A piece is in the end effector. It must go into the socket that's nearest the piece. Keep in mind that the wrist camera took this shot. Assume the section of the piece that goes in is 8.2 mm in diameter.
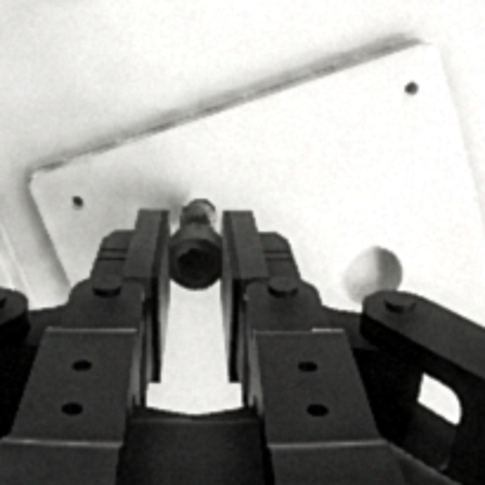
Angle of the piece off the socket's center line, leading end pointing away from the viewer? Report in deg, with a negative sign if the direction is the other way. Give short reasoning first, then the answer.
Leading end at [197, 216]
20 mm back along its center line: [196, 249]
If it were straight, that would be at [195, 244]
The difference has a component of 4.2 px away from the viewer
At about 4.21 px/mm, that's 4.2 / 4.21 = 1.0 mm
Its back end leans asin(1.0 / 20) = 3° that way, so its leading end points toward the viewer
Final answer: -3

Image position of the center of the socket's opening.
[199, 214]

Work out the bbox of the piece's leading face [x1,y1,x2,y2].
[181, 200, 214, 231]

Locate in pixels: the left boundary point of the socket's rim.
[181, 214]

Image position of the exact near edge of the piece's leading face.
[198, 200]

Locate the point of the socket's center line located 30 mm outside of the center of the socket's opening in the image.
[196, 258]

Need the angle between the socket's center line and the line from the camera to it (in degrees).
18°

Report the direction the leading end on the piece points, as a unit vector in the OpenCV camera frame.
[0.03, -0.27, 0.96]

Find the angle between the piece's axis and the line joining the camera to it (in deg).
21°

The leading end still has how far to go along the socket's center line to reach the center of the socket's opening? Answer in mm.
5.9 mm

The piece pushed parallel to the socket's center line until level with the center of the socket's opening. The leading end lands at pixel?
[198, 209]
